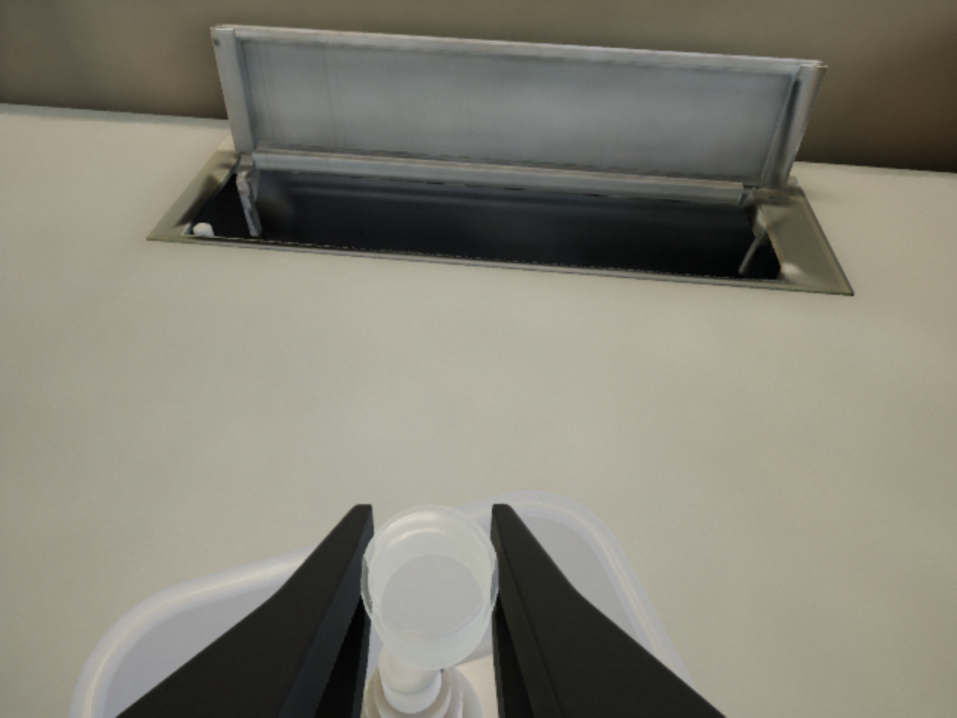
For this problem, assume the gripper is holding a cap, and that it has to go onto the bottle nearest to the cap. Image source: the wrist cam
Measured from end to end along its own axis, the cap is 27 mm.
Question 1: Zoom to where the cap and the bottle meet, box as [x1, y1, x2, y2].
[290, 398, 610, 718]
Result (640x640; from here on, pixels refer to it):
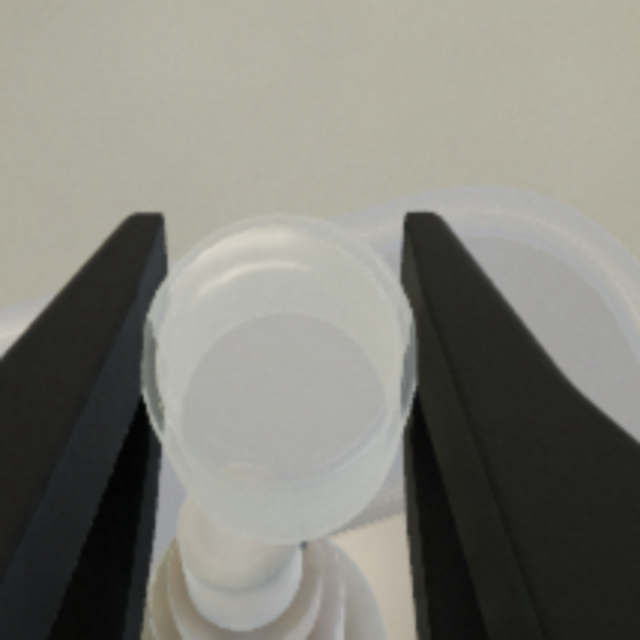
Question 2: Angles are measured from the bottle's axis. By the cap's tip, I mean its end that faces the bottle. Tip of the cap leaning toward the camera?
No
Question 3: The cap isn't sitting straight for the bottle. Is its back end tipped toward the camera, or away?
Toward
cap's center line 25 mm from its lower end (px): (280, 350)
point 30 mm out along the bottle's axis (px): (222, 399)
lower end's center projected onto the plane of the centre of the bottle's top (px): (290, 535)
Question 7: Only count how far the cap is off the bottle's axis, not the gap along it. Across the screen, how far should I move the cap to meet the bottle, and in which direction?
6 mm to the left
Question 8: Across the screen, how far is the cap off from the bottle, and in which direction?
6 mm to the right
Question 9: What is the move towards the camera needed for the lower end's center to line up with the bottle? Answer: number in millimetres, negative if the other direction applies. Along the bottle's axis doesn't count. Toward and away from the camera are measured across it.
-2
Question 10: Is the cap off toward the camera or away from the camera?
toward the camera
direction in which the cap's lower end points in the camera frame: [-0.05, 0.53, 0.85]
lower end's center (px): (284, 417)
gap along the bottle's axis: 29 mm
